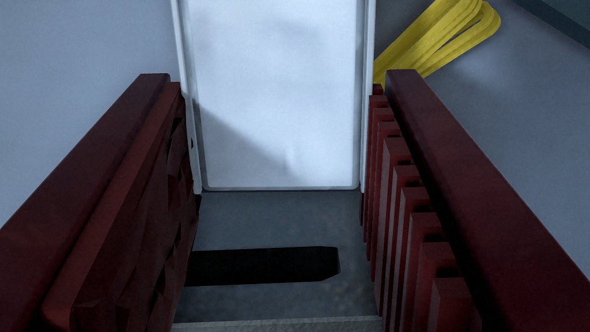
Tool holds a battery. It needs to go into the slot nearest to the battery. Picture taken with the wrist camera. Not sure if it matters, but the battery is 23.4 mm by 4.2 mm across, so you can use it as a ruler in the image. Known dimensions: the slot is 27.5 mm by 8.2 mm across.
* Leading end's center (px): [281, 190]
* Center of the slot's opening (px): [245, 265]
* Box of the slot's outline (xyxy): [144, 245, 342, 288]
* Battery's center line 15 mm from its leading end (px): [276, 85]
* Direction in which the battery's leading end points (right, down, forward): [0.03, 0.89, 0.46]
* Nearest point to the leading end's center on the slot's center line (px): [238, 194]
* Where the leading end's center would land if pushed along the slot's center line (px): [285, 262]
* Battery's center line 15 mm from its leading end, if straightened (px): [275, 85]
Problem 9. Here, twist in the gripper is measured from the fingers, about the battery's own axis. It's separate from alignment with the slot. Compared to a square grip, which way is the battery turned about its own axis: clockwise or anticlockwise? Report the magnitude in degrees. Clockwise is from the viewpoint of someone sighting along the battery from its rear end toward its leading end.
2° clockwise
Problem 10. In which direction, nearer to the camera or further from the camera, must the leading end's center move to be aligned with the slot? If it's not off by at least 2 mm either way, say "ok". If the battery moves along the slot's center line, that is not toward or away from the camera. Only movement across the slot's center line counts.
ok
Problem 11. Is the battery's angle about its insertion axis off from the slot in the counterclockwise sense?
No.
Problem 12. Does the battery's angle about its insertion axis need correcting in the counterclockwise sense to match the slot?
Yes.
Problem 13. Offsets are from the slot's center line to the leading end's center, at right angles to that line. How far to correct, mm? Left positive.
5.8 mm
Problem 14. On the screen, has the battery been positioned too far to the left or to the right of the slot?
It has been positioned too far to the right.
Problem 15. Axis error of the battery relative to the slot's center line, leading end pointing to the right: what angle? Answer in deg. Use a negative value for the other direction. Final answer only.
-1
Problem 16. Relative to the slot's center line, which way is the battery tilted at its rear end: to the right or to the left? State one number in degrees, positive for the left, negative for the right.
-1
